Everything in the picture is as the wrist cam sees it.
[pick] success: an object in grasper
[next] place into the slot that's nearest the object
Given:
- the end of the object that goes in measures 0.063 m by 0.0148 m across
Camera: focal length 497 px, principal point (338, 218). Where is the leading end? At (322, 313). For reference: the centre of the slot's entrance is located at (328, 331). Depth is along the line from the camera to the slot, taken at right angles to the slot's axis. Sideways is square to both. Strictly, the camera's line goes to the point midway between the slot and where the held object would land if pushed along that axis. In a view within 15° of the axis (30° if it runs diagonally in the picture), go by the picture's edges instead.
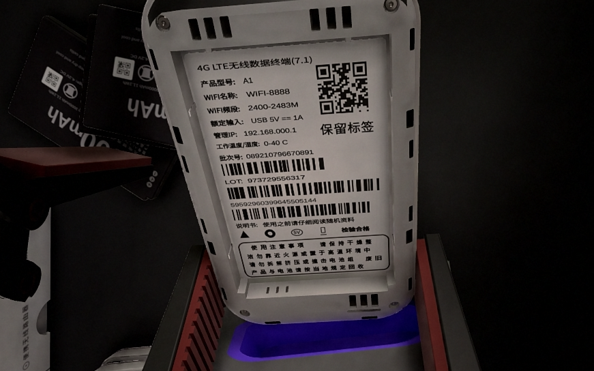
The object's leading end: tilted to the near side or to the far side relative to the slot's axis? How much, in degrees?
1° to the near side
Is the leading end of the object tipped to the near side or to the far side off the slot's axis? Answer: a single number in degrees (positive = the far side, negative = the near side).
-1
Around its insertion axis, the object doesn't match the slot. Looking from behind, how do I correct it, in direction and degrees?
Clockwise by 3°
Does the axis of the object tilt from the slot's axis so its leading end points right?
no
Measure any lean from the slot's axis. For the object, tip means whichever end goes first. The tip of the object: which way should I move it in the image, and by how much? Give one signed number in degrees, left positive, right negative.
-11°
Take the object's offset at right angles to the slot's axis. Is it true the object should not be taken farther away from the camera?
Yes
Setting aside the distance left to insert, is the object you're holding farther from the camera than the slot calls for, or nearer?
Farther
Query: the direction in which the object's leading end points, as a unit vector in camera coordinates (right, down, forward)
[0.08, 0.80, 0.59]
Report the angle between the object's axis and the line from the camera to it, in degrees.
43
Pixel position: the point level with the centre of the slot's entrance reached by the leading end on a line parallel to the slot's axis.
(325, 320)
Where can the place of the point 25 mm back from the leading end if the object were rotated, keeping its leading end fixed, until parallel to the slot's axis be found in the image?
(301, 264)
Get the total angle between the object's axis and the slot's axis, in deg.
11
